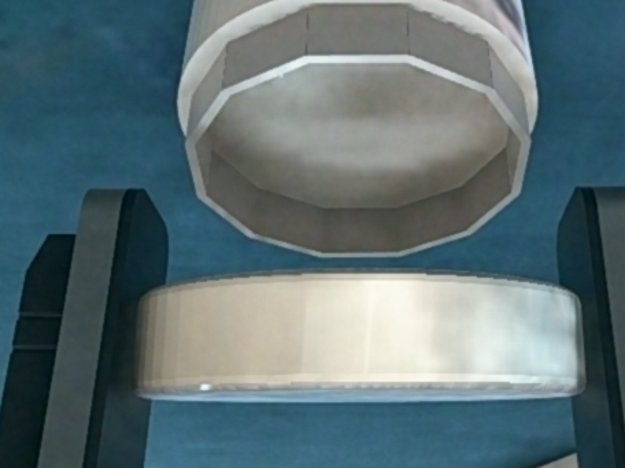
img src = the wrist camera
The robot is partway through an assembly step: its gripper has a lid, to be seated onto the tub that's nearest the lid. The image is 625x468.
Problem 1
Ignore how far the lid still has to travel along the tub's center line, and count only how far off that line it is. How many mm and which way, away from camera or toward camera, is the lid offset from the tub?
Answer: 1 mm toward the camera.
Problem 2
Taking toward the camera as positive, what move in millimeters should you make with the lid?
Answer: -1 mm
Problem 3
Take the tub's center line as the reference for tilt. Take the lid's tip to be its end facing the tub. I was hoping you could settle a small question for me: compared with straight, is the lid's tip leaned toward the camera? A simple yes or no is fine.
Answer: Yes
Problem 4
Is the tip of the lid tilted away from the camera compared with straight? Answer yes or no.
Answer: no
